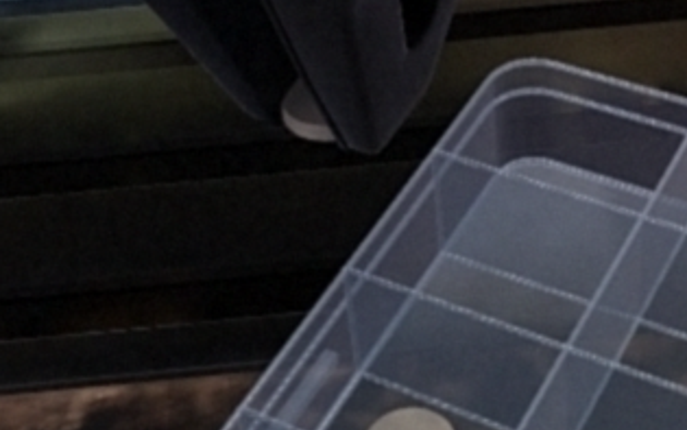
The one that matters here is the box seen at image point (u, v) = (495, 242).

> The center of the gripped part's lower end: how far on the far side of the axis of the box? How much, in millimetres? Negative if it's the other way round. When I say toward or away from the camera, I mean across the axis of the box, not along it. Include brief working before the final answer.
Leading end at (331, 116), box at (495, 242)
Gap along the axis ≈ 20.4 mm
Pushed straight in, it lands at (344, 235)
Its miss has a component of 16.2 px away from the camera
Scale that way ≈ 5.44 px/mm
Offset = 16.2 / 5.44 = 3.0 mm
Answer: 3.0
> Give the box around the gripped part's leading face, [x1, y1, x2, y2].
[283, 85, 379, 148]
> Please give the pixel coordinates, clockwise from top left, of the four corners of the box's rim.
(435, 153), (638, 217), (565, 344), (349, 267)
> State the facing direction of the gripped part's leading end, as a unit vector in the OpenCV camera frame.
[0.06, 0.80, 0.59]
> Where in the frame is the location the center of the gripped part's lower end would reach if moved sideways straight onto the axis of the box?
(492, 121)
